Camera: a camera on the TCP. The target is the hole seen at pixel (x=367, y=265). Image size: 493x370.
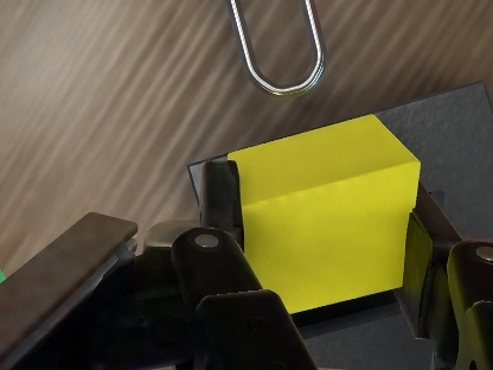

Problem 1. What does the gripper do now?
Tilt the held component's rear end 2° left and 17° up in the image, pivoting on its leading end. Shift the held component 19 mm right and 22 mm down in the image. Then slide it straight in.
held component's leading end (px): (295, 184)
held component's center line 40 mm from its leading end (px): (320, 247)
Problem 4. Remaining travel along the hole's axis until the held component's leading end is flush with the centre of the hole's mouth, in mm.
Can't tell exactly when looking along the axis: roughly 0 to 17 mm. A side view would help.
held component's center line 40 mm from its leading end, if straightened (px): (312, 192)
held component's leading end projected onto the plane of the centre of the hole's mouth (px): (294, 183)
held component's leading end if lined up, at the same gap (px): (371, 268)
